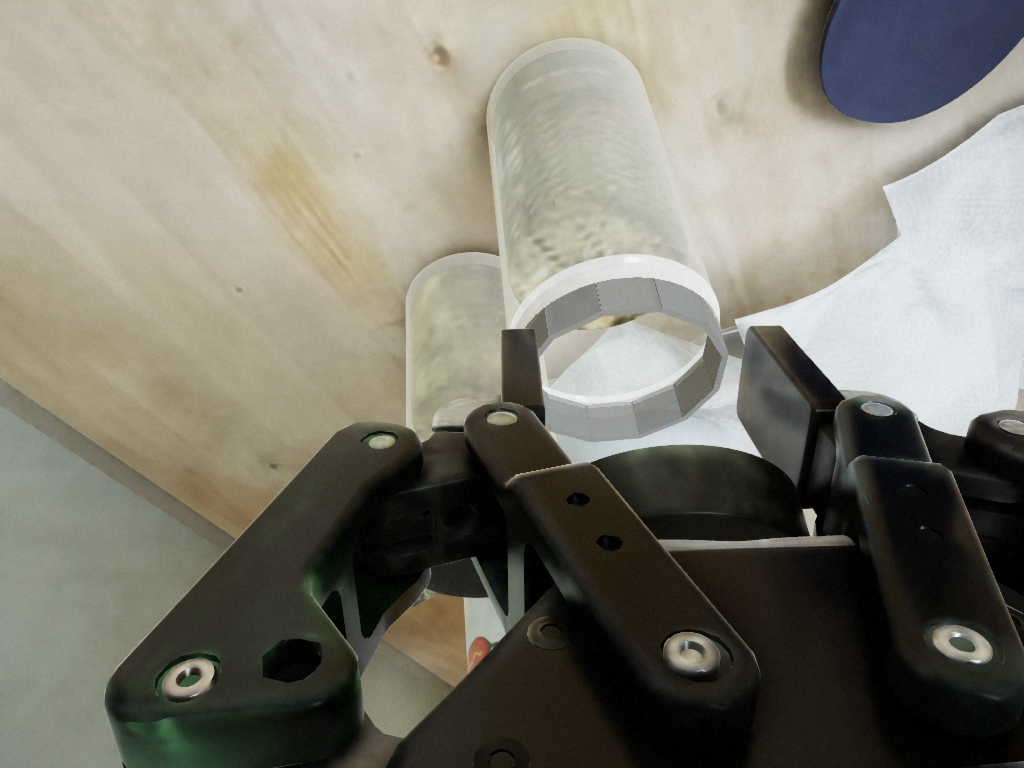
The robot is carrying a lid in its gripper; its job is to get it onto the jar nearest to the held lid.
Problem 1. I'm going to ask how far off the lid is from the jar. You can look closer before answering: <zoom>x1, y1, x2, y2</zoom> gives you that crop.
<zoom>370, 210, 800, 640</zoom>
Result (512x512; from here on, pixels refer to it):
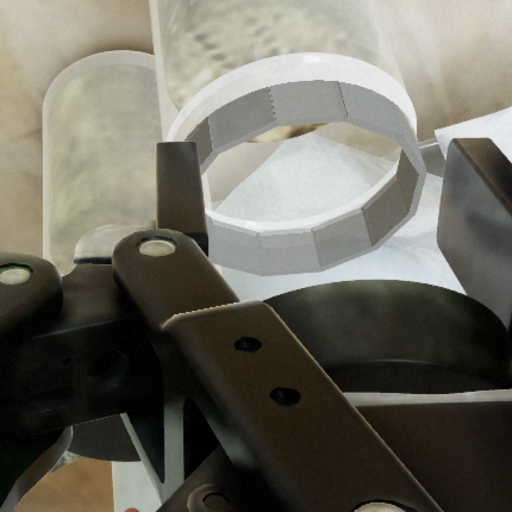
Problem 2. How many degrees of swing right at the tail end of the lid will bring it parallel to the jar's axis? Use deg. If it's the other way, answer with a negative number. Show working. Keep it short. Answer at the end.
Leading end at [345, 371]
10 mm back along its center line: [354, 429]
If it were straight, that would be at [359, 429]
The difference has a component of 4.2 px left
At about 6.71 px/mm, that's 4.2 / 6.71 = 0.6 mm
Its tail end leans asin(0.6 / 10) = 3° that way, so its leading end points right
Final answer: +3
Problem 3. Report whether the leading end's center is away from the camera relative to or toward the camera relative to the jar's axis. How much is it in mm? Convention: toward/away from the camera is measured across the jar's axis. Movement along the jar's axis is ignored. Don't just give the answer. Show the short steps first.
Leading end at [345, 371], jar at [300, 204]
Gap along the axis ≈ 33.0 mm
Pushed straight on, it lands at [306, 209]
Its miss has a component of 6.3 px away from the camera
Scale that way ≈ 3.46 px/mm
Offset = 6.3 / 3.46 = 1.8 mm
Final answer: away, 1.8 mm
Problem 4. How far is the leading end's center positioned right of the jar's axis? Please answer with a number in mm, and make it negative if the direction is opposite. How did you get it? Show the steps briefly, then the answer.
Leading end at [345, 371], jar at [300, 204]
Gap along the axis ≈ 33.0 mm
Pushed straight on, it lands at [306, 209]
Its miss has a component of 4.6 px right
Scale that way ≈ 5.66 px/mm
Offset = 4.6 / 5.66 = 0.8 mm
Final answer: +0.8
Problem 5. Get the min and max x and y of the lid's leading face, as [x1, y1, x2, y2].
[185, 278, 510, 442]
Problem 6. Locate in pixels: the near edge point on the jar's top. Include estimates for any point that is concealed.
[280, 121]
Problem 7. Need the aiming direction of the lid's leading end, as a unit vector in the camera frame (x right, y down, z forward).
[-0.03, -0.77, 0.64]
